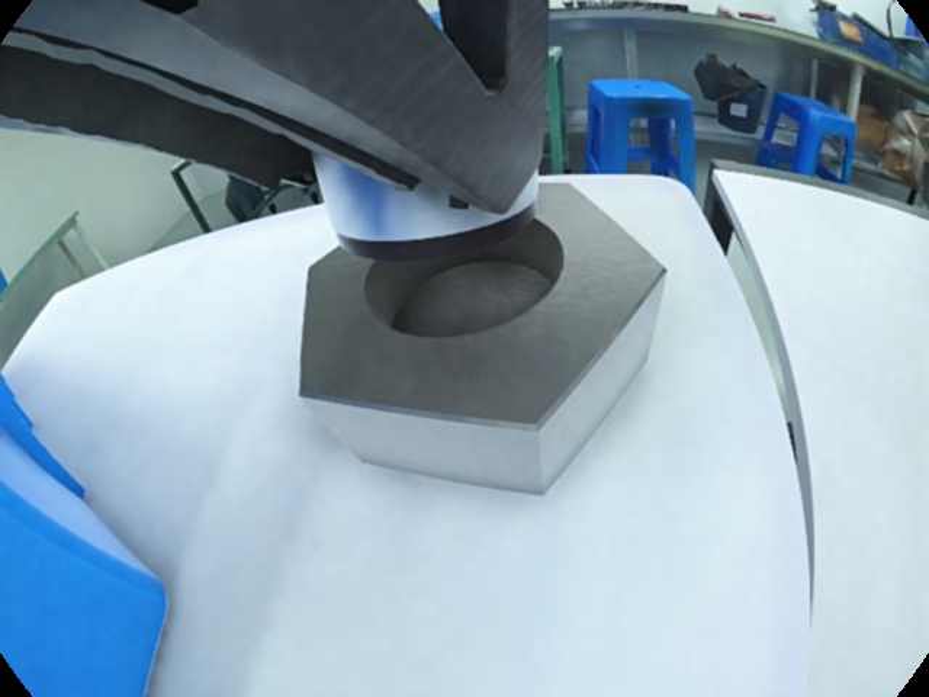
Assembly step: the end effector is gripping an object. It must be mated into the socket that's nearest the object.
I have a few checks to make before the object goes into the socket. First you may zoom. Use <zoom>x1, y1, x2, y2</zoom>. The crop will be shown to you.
<zoom>270, 60, 660, 450</zoom>
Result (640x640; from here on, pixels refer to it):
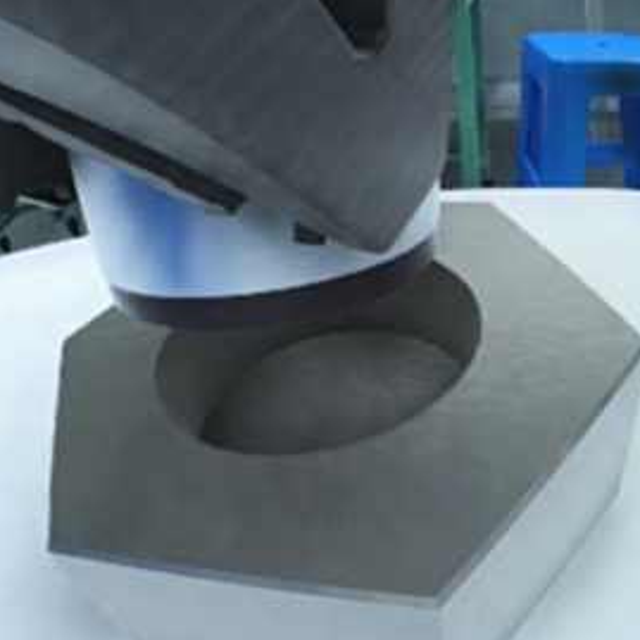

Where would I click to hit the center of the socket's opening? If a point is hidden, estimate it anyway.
(312,329)

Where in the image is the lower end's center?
(270,249)

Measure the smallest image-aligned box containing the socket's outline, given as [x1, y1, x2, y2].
[155, 245, 482, 455]

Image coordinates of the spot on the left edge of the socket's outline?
(153,376)

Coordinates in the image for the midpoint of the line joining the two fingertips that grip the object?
(202,173)

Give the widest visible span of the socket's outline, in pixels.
335

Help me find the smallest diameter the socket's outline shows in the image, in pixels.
198

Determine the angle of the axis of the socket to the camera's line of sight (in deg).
55

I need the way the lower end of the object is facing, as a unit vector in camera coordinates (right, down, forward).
[0.11, 0.74, 0.67]

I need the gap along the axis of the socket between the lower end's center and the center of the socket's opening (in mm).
10.8

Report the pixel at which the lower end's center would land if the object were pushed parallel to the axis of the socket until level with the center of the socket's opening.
(293,328)

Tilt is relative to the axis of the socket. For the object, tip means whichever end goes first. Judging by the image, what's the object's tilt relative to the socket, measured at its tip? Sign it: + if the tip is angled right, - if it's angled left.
-7°

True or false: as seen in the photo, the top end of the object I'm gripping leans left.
False

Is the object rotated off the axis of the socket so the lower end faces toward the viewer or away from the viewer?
Toward

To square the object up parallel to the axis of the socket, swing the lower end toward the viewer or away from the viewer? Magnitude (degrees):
6 degrees away

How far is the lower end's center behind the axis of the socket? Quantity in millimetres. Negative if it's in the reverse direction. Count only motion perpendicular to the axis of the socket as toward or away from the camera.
1.1

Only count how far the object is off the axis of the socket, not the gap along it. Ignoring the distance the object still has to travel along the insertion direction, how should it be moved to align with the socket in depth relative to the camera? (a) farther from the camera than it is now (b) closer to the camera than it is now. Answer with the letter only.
b

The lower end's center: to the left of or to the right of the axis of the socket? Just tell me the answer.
Left
